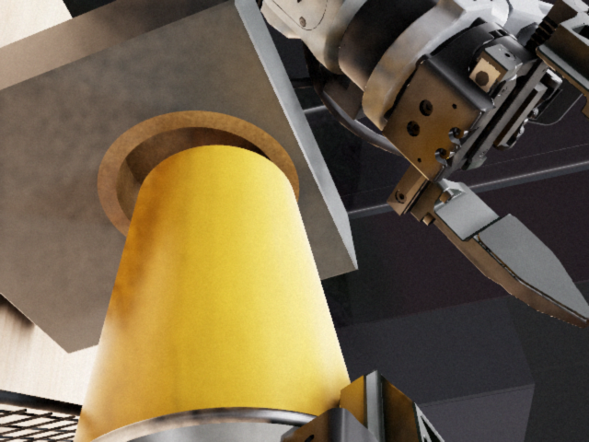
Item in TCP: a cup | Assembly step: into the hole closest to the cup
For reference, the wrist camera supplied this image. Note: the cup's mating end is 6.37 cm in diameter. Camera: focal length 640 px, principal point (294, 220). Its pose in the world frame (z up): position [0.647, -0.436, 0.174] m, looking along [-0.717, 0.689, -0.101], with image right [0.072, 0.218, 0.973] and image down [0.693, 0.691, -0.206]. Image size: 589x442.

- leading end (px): (217, 203)
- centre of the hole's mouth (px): (200, 194)
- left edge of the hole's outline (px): (116, 190)
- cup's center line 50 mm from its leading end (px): (219, 307)
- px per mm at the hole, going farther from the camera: 1.9
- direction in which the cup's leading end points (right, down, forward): [-0.10, -0.70, 0.71]
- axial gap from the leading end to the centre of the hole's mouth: 8.8 mm
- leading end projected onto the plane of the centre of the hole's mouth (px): (217, 188)
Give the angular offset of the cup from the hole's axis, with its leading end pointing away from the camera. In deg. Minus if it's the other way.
0
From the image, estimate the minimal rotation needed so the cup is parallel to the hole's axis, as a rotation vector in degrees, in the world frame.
[0, 1, -1]
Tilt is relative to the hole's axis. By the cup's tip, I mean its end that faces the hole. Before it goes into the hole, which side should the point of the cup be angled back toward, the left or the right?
It should be angled back toward the right.
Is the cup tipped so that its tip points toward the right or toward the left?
Its tip points toward the left.
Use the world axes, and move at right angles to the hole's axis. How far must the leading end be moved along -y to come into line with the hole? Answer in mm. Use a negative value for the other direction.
-1.0
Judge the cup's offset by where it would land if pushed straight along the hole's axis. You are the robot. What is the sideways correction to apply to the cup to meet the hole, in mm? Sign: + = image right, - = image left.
-6.7 mm
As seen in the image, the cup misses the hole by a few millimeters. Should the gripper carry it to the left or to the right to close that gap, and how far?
To the left, 6.7 mm
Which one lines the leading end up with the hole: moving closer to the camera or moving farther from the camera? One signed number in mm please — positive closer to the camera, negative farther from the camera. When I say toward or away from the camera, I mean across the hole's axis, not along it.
-3.4
